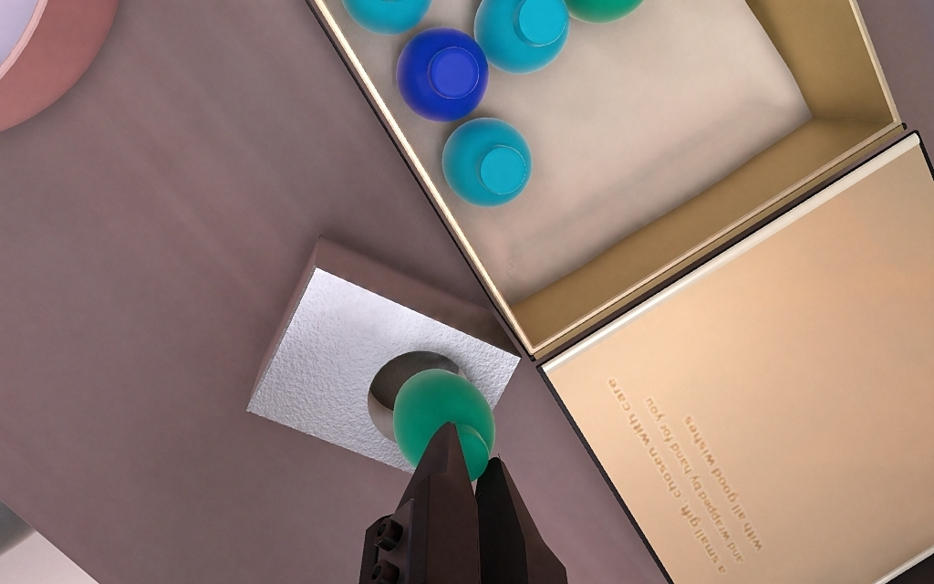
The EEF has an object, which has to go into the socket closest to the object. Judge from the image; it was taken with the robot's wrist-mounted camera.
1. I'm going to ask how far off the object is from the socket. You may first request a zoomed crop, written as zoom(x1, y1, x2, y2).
zoom(340, 290, 550, 500)
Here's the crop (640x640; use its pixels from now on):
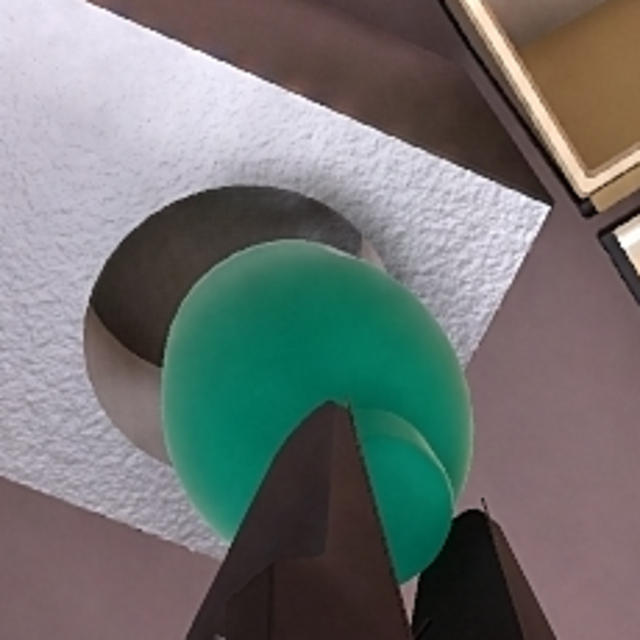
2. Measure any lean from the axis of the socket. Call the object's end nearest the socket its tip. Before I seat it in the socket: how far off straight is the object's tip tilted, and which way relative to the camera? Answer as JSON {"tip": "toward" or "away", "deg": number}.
{"tip": "away", "deg": 3.3}
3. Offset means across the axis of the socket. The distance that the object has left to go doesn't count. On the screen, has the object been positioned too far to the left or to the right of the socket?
It has been positioned too far to the right.
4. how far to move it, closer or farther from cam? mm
closer, 2 mm
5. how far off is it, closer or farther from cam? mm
farther, 2 mm
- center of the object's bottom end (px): [283, 353]
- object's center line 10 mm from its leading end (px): [302, 387]
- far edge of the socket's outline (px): [278, 473]
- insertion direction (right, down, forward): [-0.15, -0.25, 0.96]
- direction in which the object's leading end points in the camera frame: [-0.22, -0.17, 0.96]
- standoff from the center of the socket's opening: 2 mm
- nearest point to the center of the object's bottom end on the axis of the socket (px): [244, 343]
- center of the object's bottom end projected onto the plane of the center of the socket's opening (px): [280, 343]
